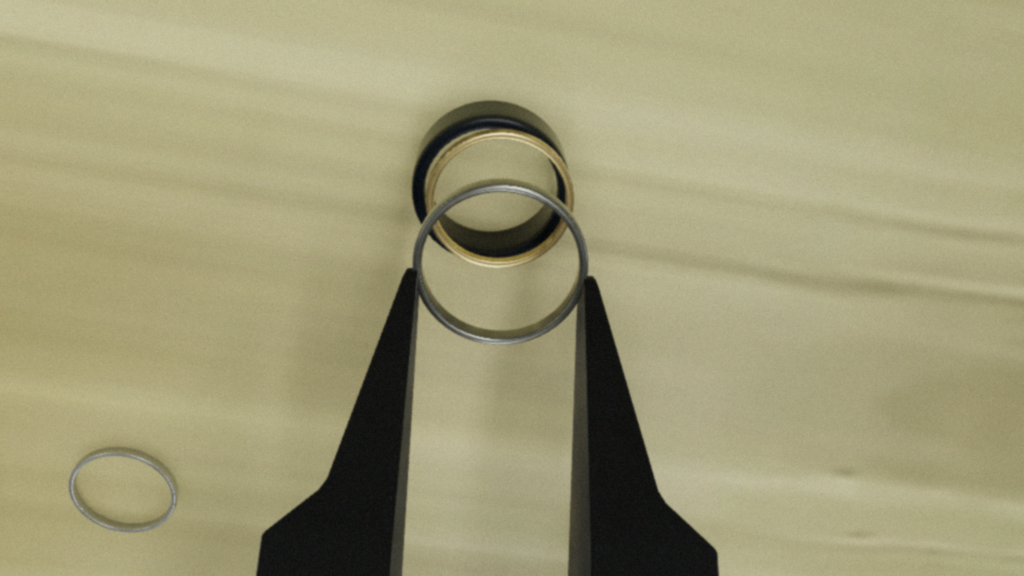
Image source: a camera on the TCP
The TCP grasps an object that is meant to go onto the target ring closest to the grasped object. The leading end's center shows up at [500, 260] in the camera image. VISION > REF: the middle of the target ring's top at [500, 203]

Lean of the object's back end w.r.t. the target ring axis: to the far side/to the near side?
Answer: near side
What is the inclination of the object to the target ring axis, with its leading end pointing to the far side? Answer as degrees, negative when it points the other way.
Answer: 5
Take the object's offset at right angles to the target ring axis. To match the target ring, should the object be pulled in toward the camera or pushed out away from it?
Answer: Pushed out
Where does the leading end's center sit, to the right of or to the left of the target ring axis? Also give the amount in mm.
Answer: 0 mm
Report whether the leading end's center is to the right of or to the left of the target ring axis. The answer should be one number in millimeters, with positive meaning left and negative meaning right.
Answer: 0
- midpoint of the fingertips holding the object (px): [499, 267]
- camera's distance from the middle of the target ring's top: 13.8 cm
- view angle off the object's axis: 23°
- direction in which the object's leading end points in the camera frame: [-0.01, -0.42, 0.91]
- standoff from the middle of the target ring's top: 23 mm
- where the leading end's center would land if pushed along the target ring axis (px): [496, 185]
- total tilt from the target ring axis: 5°
